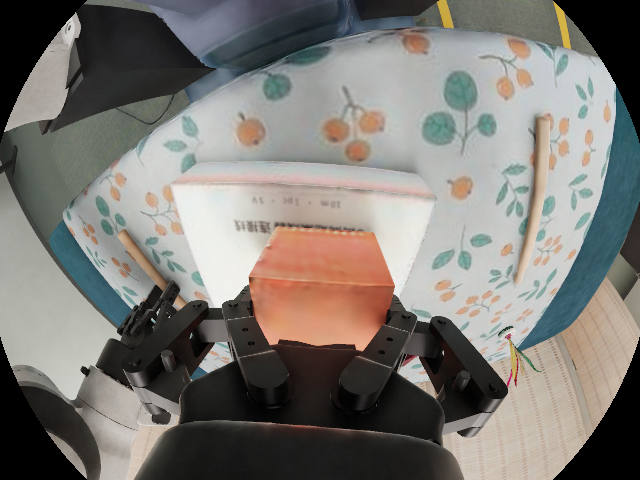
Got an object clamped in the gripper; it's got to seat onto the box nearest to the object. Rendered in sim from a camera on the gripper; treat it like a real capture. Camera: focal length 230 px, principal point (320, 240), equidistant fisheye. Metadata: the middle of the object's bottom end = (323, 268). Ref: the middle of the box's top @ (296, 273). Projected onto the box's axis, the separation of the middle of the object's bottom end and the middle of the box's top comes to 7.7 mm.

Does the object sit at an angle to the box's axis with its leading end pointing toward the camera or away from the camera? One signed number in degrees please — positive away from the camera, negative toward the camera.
12

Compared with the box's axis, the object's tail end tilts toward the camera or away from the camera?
Toward

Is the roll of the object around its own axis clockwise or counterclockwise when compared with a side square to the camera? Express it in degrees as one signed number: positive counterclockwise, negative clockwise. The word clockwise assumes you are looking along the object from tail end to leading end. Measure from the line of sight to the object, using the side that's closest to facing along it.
0

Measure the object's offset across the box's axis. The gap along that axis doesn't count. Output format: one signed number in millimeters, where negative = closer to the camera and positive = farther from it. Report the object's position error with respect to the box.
-18.6

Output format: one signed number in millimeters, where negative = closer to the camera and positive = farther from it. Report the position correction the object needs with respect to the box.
18.6

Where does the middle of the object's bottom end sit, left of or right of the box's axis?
Right

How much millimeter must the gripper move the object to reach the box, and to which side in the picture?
21.2 mm to the left

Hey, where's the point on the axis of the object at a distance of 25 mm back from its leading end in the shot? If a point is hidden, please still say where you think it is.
(321, 287)

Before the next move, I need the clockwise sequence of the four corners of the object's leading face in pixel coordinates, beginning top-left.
(276, 225), (374, 231), (362, 302), (279, 297)

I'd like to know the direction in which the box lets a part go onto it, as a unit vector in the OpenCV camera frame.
[0.06, -0.60, 0.79]

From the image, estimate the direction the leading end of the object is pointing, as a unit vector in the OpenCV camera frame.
[0.05, -0.43, 0.90]

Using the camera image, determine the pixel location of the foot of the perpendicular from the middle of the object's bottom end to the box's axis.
(295, 280)

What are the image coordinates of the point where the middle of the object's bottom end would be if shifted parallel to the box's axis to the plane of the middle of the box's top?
(323, 261)
